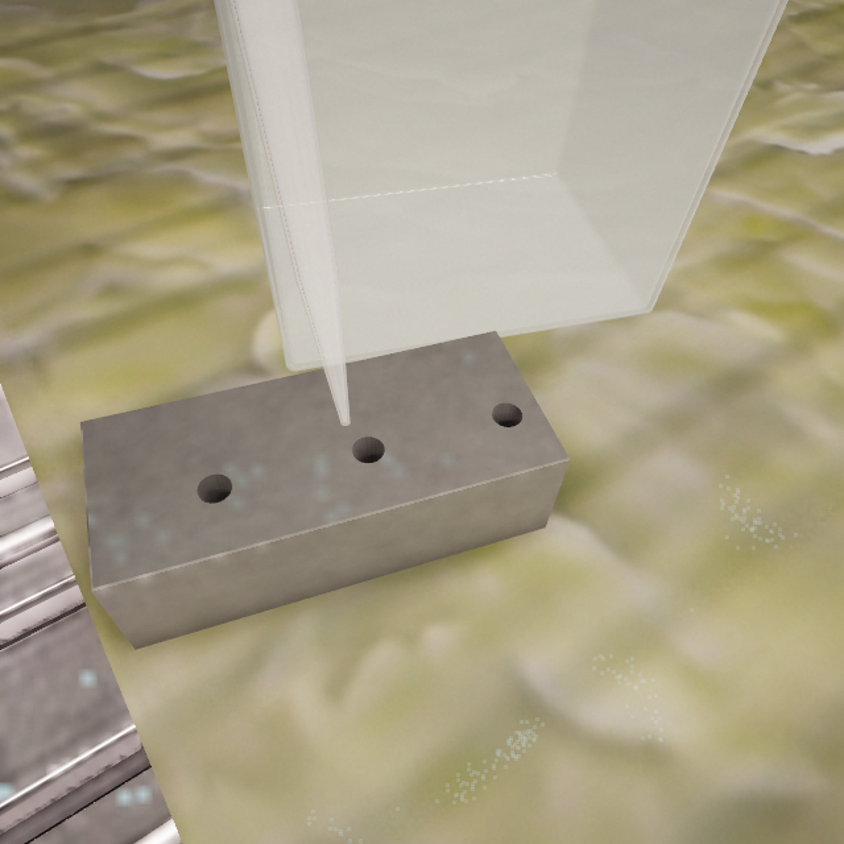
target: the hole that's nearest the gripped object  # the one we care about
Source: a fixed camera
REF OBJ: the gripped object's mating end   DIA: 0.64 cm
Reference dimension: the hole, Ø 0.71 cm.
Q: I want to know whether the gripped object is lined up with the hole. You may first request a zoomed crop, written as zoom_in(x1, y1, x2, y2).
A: zoom_in(270, 320, 470, 520)
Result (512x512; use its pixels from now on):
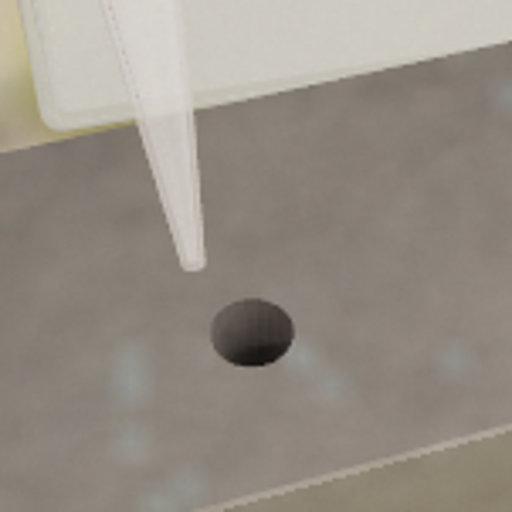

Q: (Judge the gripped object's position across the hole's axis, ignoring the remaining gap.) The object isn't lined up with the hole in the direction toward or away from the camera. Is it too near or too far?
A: Too far

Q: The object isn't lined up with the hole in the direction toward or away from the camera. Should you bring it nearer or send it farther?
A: Nearer

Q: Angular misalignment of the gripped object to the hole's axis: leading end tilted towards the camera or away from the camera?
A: towards

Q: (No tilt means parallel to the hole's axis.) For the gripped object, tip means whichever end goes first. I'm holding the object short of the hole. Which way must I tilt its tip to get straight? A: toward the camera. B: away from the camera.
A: B

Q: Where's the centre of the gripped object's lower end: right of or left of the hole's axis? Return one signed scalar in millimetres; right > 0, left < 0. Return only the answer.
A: -4.7

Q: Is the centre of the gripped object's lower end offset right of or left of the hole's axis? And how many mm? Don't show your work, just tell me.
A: 4.7 mm left

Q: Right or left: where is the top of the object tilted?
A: left

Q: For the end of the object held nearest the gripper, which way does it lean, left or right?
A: left
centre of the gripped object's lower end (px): (193, 264)
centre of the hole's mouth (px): (251, 332)
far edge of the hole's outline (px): (250, 298)
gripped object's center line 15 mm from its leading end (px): (165, 118)
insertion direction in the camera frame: [-0.04, 0.62, 0.78]
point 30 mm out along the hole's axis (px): (245, 87)
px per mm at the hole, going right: 11.8
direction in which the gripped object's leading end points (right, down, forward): [0.09, 0.80, 0.59]
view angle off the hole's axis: 36°
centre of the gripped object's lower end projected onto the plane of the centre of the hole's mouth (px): (193, 267)
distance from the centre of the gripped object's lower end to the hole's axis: 8.7 mm
